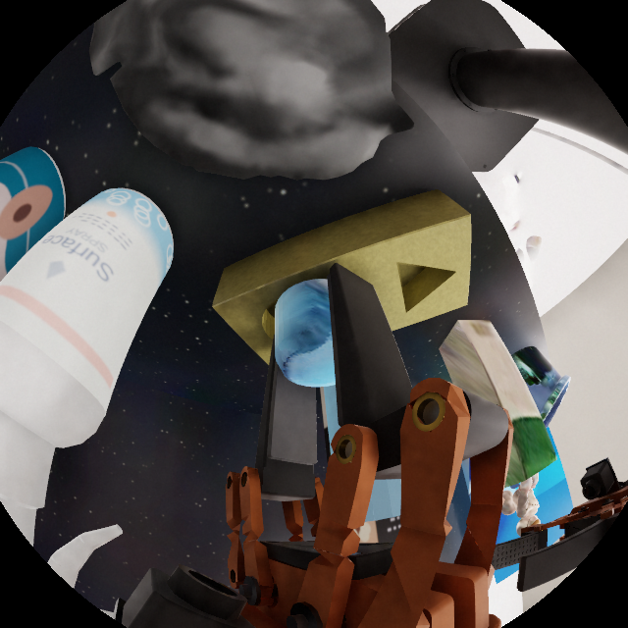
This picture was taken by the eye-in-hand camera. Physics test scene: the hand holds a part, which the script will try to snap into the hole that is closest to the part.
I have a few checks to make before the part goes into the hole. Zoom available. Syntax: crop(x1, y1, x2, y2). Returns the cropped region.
crop(190, 190, 410, 410)
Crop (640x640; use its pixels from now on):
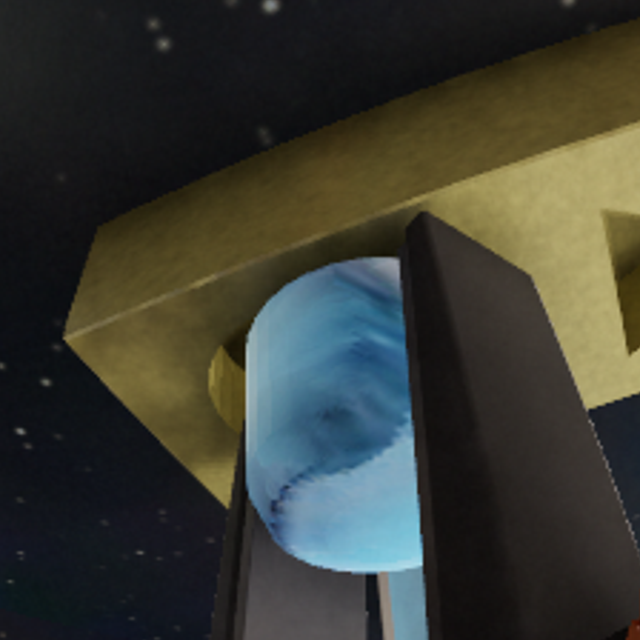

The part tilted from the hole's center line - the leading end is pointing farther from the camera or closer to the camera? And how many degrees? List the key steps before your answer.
If it were straight, the part would be seen about 45° from end-on
It's seen about 46° from end-on
Its back end leans 46 - 45 = 1° farther from the camera, so its leading end points closer to the camera
=> 1 degree closer

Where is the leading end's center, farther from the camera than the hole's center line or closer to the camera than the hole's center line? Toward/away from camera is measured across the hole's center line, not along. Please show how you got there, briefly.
Leading end at (368, 353), hole at (325, 387)
Gap along the axis ≈ 4.0 mm
Pushed straight in, it lands at (366, 335)
Its miss has a component of 47.8 px closer to the camera
Scale that way ≈ 4.15 px/mm
Offset = 47.8 / 4.15 = 11.5 mm
=> closer

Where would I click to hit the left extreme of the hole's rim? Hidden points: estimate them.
(210, 396)

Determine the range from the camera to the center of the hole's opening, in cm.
12.8 cm

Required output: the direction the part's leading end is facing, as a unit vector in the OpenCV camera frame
[-0.10, -0.72, 0.68]

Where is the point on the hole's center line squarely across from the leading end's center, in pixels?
(326, 404)
